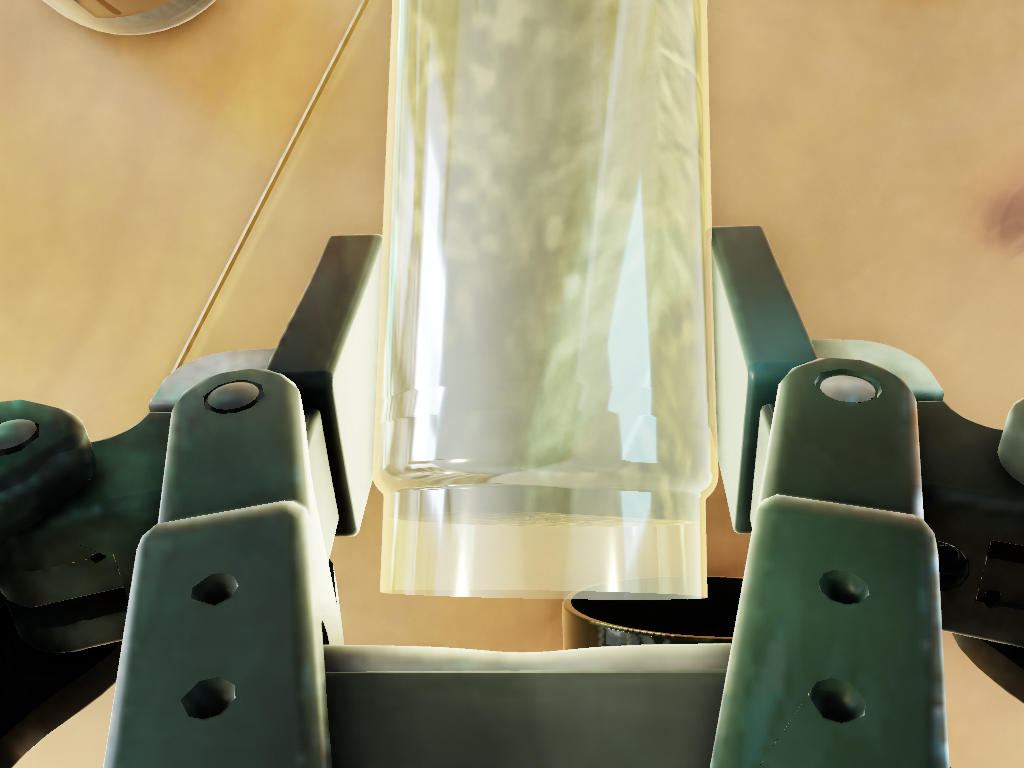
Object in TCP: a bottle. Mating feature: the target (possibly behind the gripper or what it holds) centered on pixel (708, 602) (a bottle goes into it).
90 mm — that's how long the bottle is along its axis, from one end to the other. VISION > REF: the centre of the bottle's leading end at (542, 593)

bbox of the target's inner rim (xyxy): [570, 576, 854, 637]
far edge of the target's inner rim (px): (699, 576)
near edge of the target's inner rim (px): (721, 637)
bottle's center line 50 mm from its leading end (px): (546, 208)
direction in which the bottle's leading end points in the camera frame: [-0.02, 0.98, -0.18]
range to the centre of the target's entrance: 15.4 cm
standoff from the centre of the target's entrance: 7.0 mm
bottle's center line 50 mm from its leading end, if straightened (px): (539, 188)
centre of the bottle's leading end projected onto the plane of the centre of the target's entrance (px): (543, 651)

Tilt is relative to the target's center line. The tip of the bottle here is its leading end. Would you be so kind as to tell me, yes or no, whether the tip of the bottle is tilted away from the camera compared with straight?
No

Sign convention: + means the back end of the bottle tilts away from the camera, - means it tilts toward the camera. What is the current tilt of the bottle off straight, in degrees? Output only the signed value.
+10.3

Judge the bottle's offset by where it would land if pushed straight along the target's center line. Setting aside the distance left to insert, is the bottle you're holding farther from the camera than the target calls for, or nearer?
Nearer
